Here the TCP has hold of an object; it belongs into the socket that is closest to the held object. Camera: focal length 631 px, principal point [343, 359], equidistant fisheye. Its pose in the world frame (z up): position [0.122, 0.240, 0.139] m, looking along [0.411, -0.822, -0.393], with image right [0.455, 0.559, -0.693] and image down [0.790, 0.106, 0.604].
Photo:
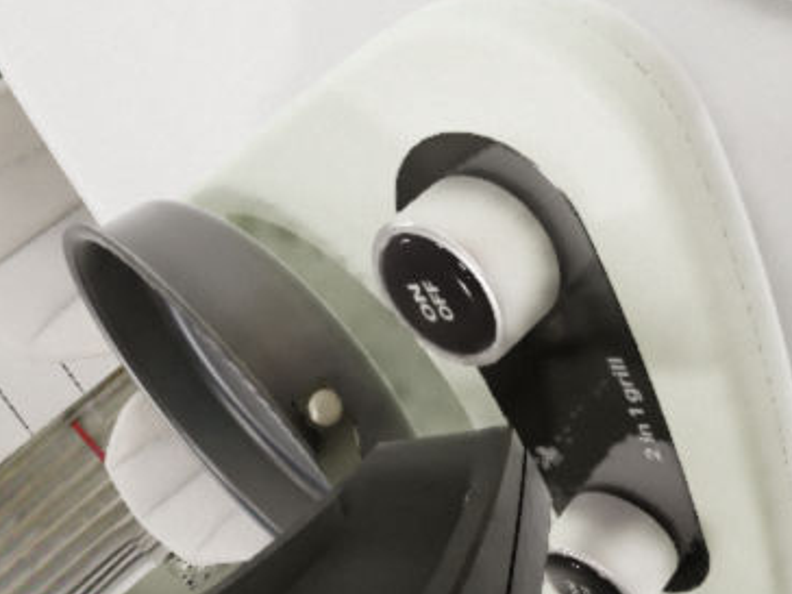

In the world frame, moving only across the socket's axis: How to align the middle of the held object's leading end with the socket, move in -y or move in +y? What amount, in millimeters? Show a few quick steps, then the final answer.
Move down in the image ≈ 15.6 mm, along [0.90, 0.44, 0.00]
Move away from the camera ≈ 17.2 mm, along [0.44, -0.90, 0.00]
y: 15.6 × 0.44 + 17.2 × -0.9 = -8.6 mm
=> -y, 8.6 mm
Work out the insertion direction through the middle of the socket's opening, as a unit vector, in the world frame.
[0.00, 0.00, -1.00]
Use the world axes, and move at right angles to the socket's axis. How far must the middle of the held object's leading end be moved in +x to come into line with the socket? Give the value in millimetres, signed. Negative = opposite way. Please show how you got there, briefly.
Move down in the image ≈ 15.6 mm, along [0.90, 0.44, 0.00]
Move away from the camera ≈ 17.2 mm, along [0.44, -0.90, 0.00]
x: 15.6 × 0.9 + 17.2 × 0.44 = 21.6 mm
=> 21.6
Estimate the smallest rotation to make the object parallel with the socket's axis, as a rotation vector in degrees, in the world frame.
[0, -1, 0]
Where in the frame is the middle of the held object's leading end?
[282, 375]
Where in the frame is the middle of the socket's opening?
[328, 393]
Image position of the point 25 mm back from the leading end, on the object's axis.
[228, 422]
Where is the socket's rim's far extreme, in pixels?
[284, 425]
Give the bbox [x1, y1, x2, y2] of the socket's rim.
[196, 214, 495, 541]
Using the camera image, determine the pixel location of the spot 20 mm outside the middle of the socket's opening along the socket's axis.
[290, 427]
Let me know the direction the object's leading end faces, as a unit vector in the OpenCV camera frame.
[0.69, -0.61, 0.38]
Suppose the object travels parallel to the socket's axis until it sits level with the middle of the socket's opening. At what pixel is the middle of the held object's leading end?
[312, 350]
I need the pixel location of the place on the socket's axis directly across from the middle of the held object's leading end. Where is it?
[300, 417]
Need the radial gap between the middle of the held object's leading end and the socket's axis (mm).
23.2 mm
